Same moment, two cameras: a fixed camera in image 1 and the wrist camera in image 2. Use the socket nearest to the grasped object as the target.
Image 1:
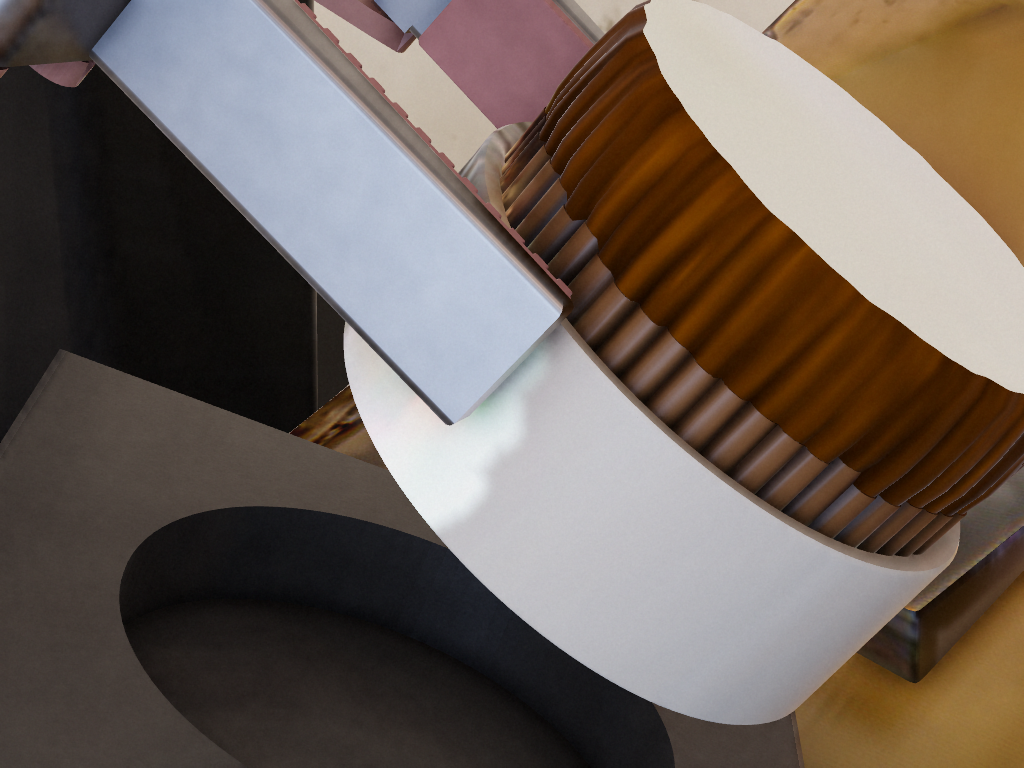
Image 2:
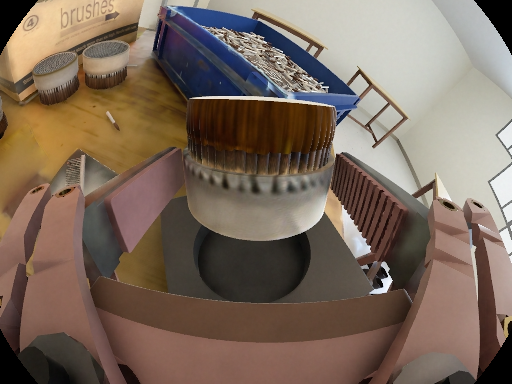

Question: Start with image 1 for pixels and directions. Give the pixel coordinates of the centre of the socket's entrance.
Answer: (403, 666)

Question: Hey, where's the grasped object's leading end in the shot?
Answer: (584, 488)

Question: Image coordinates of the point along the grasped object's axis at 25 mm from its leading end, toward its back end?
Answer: (703, 361)

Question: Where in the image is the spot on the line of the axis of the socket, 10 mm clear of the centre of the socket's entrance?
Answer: (427, 609)

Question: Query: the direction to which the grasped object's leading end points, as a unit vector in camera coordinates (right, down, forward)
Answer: [-0.61, 0.68, 0.40]

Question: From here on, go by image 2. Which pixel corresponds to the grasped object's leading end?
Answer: (256, 195)

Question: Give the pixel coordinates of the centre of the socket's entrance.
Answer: (252, 246)

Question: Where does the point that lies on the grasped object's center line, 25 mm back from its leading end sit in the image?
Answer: (258, 155)

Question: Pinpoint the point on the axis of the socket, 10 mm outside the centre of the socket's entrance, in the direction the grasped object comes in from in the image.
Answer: (253, 239)

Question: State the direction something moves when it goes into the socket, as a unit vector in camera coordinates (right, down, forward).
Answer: [-0.05, 0.70, 0.72]

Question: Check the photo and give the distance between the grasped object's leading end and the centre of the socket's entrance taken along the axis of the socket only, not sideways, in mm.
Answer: 38.3

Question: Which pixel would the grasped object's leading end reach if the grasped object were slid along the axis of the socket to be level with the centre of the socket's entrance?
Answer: (253, 230)

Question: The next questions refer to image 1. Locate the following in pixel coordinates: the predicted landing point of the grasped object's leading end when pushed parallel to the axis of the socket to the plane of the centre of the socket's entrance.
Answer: (483, 715)

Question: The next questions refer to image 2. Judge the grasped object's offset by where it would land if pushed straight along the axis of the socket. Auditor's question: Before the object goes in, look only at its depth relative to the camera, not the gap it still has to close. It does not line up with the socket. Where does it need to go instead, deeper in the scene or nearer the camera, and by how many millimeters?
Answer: Nearer the camera, 13.8 mm

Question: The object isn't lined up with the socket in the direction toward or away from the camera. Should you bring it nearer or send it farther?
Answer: Nearer

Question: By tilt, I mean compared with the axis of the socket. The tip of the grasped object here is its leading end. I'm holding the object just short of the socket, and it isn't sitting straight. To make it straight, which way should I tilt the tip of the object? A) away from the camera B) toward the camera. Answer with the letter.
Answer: A

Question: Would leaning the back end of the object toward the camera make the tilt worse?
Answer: No
